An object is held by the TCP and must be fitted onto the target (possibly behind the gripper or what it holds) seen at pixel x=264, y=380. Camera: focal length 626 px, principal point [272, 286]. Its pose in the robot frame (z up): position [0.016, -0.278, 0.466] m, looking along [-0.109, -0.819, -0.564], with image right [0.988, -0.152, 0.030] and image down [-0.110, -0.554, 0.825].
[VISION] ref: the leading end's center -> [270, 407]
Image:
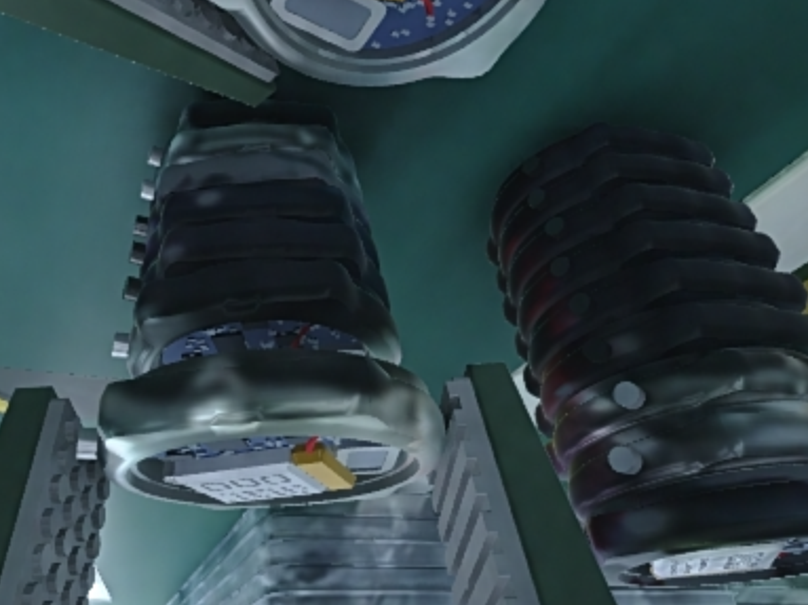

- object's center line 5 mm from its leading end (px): [271, 443]
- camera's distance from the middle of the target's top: 10.5 cm
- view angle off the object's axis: 71 degrees
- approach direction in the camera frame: [-0.03, -0.83, 0.56]
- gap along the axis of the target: 0.011 m
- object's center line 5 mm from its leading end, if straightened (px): [271, 442]
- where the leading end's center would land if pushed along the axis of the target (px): [268, 339]
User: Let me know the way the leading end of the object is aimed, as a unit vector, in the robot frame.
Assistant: [0.01, 0.08, -1.00]
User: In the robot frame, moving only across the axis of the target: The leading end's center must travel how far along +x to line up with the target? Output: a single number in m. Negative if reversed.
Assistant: -0.003
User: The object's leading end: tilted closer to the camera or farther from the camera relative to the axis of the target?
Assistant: closer
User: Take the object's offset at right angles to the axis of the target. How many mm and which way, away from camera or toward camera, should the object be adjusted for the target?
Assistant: 14 mm away from the camera.
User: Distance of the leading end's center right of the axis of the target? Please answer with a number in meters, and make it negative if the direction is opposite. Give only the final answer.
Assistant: 0.001
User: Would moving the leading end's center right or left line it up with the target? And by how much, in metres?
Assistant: left, 0.001 m
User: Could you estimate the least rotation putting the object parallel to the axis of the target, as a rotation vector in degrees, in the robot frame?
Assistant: [-5, 0, 0]
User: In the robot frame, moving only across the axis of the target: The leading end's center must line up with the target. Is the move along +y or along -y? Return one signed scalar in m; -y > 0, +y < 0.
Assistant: 0.013
